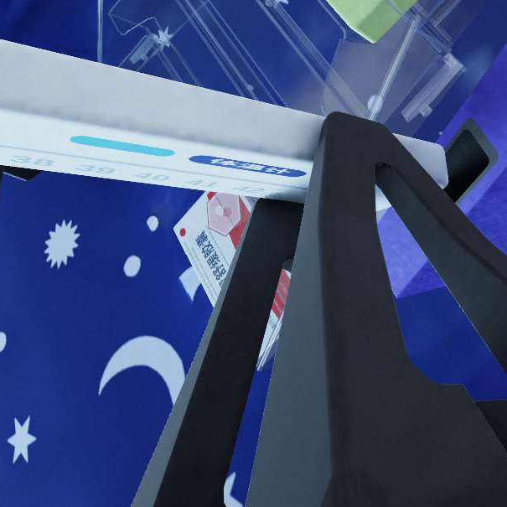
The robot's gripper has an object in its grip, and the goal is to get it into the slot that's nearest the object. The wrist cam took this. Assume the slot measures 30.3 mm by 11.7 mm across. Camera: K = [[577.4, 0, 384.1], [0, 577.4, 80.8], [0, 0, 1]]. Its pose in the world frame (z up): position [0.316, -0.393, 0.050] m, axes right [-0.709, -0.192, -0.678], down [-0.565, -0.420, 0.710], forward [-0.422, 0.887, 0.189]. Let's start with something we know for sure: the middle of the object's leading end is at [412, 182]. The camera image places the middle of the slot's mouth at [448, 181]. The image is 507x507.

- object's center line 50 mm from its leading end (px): [225, 149]

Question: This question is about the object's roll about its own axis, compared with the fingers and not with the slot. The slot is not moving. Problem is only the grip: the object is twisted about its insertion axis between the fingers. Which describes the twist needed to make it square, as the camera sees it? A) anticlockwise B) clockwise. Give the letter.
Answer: A

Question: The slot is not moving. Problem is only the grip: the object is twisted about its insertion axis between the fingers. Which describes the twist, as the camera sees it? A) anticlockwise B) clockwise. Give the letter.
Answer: B
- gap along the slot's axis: 10 mm

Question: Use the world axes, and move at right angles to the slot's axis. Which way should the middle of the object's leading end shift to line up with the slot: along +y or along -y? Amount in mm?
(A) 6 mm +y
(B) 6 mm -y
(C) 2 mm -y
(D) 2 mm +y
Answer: C
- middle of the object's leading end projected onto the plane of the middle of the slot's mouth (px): [443, 179]

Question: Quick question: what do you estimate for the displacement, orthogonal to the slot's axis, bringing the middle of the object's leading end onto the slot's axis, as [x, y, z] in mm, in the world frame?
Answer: [-0.4, -1.9, -0.9]

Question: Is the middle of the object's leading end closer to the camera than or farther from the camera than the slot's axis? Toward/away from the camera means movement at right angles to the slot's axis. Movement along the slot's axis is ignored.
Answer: farther

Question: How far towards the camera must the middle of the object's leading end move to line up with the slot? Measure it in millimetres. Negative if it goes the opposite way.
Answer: 2

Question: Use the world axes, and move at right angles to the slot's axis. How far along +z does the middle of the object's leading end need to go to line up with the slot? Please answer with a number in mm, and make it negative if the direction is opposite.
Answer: -1
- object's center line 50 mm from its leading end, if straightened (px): [220, 204]

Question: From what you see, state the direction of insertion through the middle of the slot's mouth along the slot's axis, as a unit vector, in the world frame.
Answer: [-0.83, 0.37, -0.41]
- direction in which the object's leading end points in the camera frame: [0.78, 0.23, 0.58]

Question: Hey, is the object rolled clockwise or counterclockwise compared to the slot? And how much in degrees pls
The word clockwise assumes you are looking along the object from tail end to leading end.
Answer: clockwise, 22 degrees

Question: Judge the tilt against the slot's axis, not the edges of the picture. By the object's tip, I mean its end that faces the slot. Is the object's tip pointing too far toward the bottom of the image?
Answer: Yes

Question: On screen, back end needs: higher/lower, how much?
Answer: Lower, 12°
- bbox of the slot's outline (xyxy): [413, 128, 488, 227]
